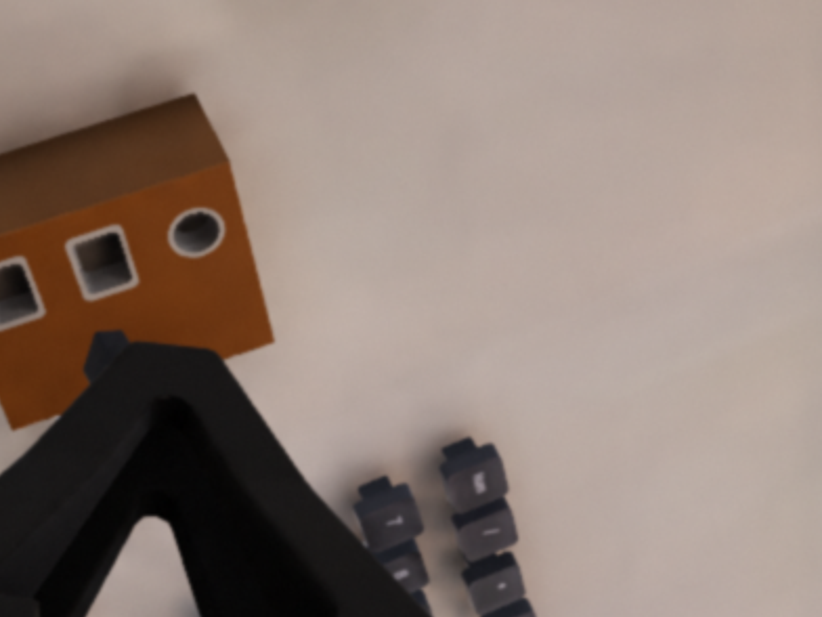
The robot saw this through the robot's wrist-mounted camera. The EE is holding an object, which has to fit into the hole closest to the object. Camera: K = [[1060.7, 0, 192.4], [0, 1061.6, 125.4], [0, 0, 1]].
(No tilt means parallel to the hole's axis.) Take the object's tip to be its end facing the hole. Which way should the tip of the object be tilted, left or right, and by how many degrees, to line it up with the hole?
Right, 13 degrees
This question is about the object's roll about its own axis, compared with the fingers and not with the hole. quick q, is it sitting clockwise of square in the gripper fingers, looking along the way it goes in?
yes
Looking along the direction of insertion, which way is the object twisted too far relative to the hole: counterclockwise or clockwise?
clockwise
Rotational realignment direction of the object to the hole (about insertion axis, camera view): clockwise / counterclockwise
counterclockwise
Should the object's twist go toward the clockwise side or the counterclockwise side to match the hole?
counterclockwise
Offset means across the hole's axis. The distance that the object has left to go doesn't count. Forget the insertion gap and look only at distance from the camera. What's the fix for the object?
Move it toward the camera.
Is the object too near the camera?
No
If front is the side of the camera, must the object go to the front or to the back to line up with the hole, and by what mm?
To the front, 2.9 mm.
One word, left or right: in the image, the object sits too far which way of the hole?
left
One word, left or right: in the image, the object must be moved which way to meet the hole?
right
